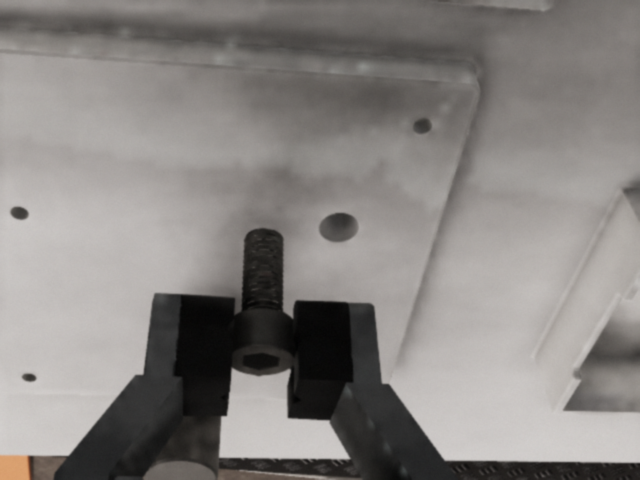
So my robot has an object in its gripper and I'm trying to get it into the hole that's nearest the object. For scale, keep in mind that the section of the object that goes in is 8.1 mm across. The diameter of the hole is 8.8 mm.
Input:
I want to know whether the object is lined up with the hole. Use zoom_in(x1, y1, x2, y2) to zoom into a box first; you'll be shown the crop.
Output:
zoom_in(110, 120, 410, 420)
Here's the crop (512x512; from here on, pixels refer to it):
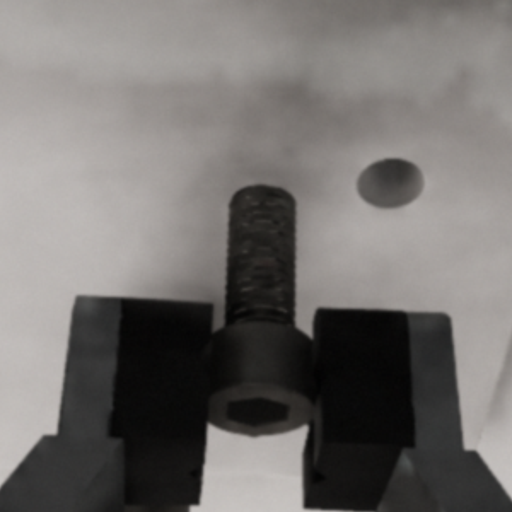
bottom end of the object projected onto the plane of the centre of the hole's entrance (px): [263, 147]

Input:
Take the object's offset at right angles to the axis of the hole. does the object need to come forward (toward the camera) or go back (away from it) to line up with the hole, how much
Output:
back, 8 mm

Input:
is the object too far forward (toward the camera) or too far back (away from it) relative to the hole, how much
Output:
too far forward, 8 mm
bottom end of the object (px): [262, 201]
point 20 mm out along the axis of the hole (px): [402, 297]
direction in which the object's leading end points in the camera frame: [-0.03, -0.81, 0.58]
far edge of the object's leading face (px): [265, 221]

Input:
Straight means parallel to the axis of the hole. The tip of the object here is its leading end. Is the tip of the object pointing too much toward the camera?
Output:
Yes

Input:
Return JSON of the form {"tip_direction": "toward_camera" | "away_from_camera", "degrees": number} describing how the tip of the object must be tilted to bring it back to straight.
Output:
{"tip_direction": "away_from_camera", "degrees": 10}
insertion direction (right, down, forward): [-0.05, -0.70, 0.71]
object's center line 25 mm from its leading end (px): [258, 385]
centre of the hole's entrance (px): [391, 184]
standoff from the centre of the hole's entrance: 10 mm
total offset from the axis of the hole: 18 mm
